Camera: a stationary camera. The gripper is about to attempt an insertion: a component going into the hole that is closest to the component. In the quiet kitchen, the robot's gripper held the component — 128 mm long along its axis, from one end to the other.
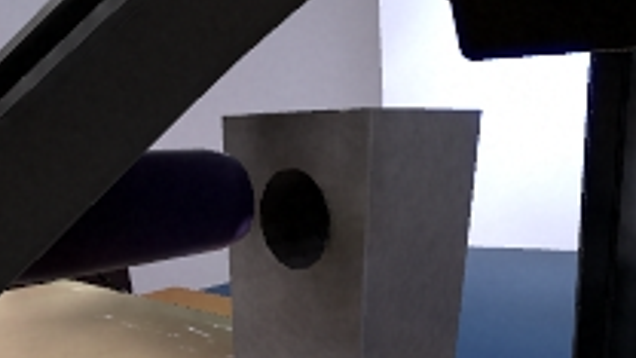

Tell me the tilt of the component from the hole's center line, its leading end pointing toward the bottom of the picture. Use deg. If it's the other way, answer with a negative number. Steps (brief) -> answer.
Leading end at x=234, y=197
20 mm back along its center line: x=90, y=218
If it were straight, that would be at x=90, y=215
The difference has a component of 2.2 px toward the bottom of the picture
At about 9.28 px/mm, that's 2.2 / 9.28 = 0.2 mm
Its back end leans asin(0.2 / 20) = 1° that way, so its leading end points toward the top of the picture
Answer: -1

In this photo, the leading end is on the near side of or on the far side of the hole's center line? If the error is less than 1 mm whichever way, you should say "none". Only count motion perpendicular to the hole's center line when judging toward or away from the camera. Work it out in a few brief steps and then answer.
Leading end at x=234, y=197, hole at x=292, y=220
Gap along the axis ≈ 11.4 mm
Pushed straight in, it lands at x=295, y=190
Its miss has a component of 6.8 px to the near side
Scale that way ≈ 4.55 px/mm
Offset = 6.8 / 4.55 = 1.5 mm
Answer: Near side

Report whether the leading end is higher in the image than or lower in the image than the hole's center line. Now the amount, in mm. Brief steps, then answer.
Leading end at x=234, y=197, hole at x=292, y=220
Gap along the axis ≈ 11.4 mm
Pushed straight in, it lands at x=295, y=190
Its miss has a component of 29.4 px toward the top of the picture
Scale that way ≈ 6.79 px/mm
Offset = 29.4 / 6.79 = 4.3 mm
Answer: Higher, 4.3 mm

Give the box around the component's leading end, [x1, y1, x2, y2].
[209, 152, 261, 240]

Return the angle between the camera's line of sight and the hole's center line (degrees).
47°

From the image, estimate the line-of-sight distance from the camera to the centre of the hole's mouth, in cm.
8.1 cm

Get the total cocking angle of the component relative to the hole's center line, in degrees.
1°

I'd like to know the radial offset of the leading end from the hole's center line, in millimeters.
4.6 mm
